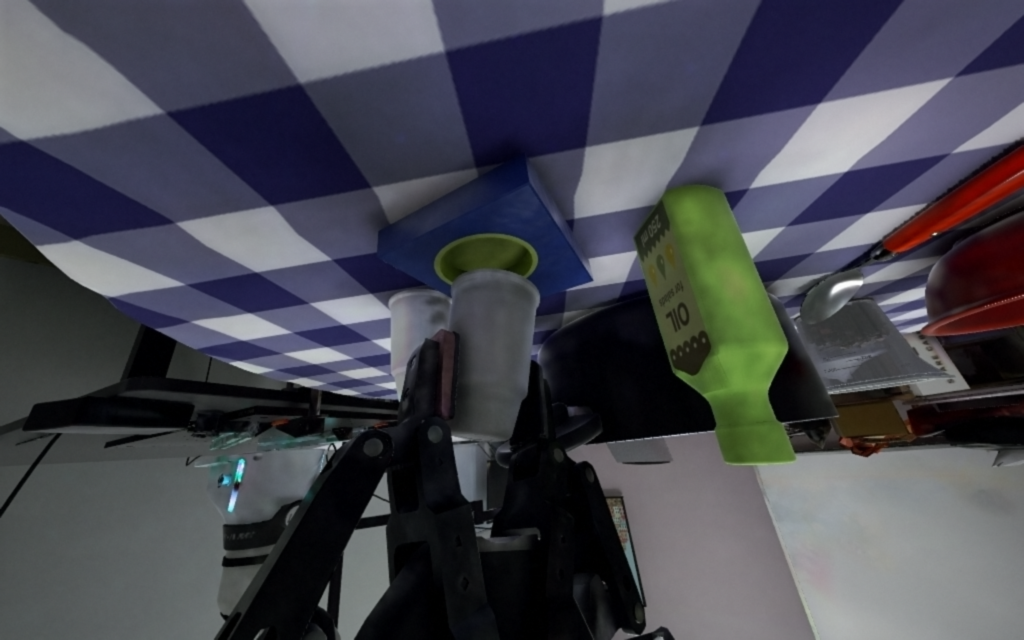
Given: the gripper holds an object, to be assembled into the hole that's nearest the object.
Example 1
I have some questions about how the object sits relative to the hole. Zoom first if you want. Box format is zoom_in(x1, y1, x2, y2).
zoom_in(330, 210, 610, 490)
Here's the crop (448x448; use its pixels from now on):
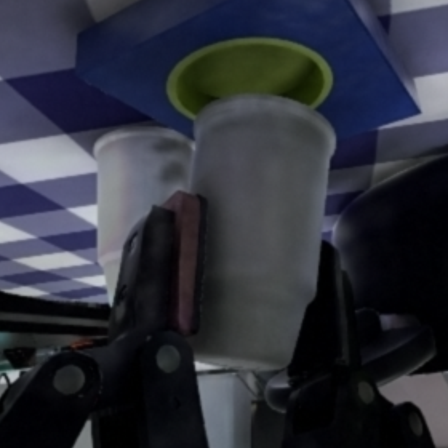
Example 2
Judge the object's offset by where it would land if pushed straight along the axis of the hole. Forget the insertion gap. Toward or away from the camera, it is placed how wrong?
Too far away from the camera
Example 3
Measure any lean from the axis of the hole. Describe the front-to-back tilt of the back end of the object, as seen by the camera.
Leaning toward the camera
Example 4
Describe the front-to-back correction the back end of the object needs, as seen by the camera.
Leaning away from the camera
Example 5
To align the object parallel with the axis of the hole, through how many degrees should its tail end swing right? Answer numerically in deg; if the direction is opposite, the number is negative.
11
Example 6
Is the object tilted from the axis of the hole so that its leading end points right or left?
right
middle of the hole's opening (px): [251, 90]
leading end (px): [265, 136]
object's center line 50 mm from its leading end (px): [245, 288]
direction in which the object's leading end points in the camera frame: [0.09, -0.88, 0.46]
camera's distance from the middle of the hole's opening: 16.6 cm
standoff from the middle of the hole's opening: 14.2 mm
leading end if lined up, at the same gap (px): [254, 129]
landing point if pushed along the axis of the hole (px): [261, 98]
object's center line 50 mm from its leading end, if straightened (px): [280, 291]
